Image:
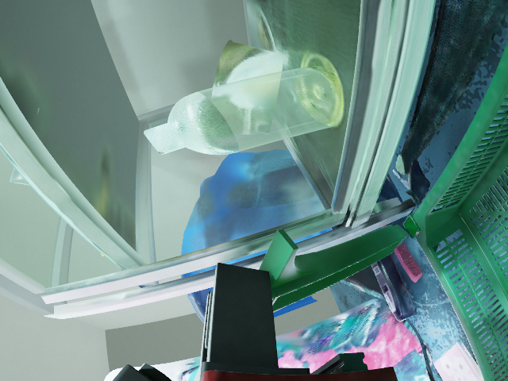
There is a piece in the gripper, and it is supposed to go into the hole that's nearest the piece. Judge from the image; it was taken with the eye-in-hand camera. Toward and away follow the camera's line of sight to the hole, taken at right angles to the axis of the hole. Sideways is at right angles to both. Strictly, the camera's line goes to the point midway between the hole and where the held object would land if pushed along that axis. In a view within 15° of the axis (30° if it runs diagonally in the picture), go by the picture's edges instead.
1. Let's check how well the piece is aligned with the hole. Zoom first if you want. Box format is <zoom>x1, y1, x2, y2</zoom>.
<zoom>340, 200, 440, 300</zoom>
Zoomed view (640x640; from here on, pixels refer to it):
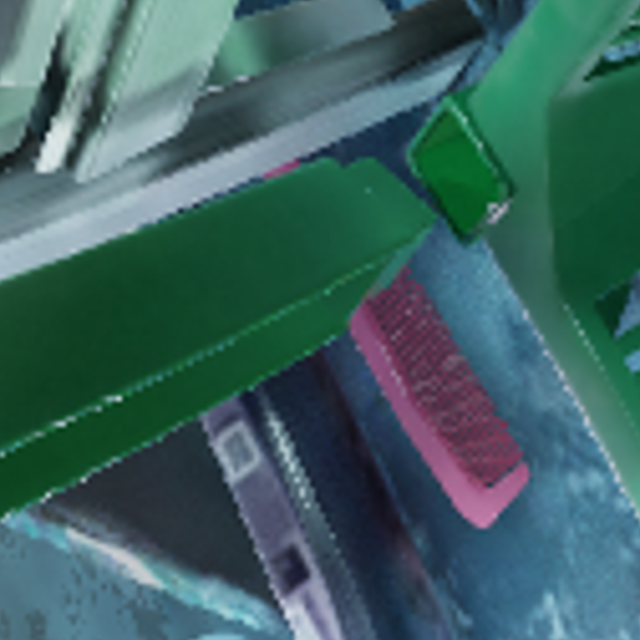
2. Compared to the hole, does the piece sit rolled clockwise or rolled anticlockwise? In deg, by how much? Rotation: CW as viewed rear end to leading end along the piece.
anticlockwise, 11°
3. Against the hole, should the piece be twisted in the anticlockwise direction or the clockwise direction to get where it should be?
clockwise
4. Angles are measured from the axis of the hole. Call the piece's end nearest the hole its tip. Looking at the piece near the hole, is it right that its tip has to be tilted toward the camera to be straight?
Yes
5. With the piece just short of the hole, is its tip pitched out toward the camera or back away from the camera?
Back away from the camera
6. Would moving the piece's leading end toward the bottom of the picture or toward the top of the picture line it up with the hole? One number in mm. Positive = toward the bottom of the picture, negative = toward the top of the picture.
-2
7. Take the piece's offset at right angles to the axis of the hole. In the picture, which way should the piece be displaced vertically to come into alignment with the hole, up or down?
Up
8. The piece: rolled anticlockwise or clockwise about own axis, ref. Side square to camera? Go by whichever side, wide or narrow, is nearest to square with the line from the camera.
anticlockwise
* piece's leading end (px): (380, 221)
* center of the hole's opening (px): (454, 174)
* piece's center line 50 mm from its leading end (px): (241, 289)
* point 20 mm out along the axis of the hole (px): (369, 215)
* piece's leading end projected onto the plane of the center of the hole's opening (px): (459, 182)
